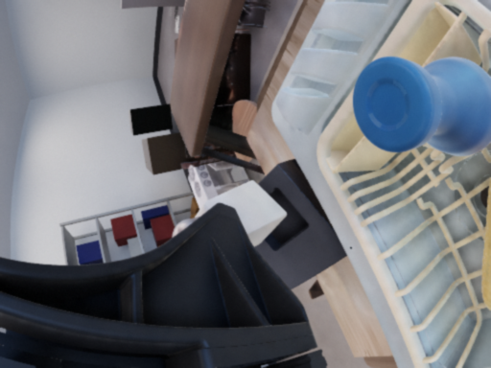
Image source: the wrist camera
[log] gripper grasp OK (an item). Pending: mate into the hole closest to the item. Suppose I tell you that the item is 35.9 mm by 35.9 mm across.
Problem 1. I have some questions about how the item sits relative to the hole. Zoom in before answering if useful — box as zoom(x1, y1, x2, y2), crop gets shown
zoom(200, 140, 350, 290)
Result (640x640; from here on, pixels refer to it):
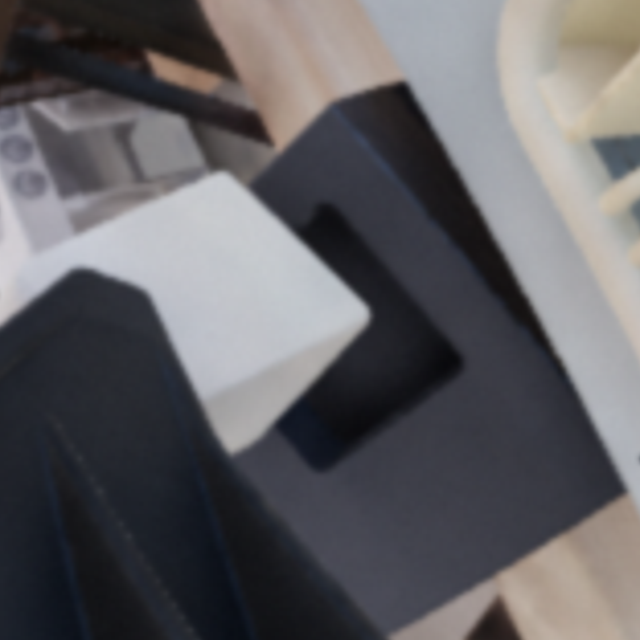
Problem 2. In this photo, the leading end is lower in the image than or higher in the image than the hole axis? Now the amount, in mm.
Higher, 11 mm
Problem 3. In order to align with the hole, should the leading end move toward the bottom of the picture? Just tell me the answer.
Yes
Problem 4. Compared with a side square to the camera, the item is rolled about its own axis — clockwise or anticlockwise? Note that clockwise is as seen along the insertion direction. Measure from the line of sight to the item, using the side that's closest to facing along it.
Anticlockwise
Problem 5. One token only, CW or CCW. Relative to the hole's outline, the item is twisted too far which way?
CCW
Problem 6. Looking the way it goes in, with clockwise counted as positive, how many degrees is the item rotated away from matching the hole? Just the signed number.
-7
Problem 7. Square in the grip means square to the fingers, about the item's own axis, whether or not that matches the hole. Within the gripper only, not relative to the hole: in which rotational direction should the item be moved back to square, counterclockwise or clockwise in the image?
Clockwise
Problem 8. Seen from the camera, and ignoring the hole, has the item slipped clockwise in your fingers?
No
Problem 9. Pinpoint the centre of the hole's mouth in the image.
[322, 343]
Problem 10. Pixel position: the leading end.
[238, 310]
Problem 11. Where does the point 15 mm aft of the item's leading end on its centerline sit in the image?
[195, 332]
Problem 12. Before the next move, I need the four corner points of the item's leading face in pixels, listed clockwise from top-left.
[225, 164], [377, 313], [250, 447], [116, 306]
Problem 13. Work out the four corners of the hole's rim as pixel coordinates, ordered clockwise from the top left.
[189, 321], [325, 195], [469, 366], [318, 477]
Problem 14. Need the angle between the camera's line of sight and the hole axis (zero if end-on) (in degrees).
30 deg
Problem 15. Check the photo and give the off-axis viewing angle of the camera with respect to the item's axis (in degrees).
31 deg
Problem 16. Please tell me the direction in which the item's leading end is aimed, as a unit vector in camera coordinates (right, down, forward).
[0.50, -0.14, 0.86]
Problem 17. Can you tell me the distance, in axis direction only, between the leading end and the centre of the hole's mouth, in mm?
19 mm
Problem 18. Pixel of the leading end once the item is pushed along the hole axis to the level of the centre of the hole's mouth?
[283, 281]
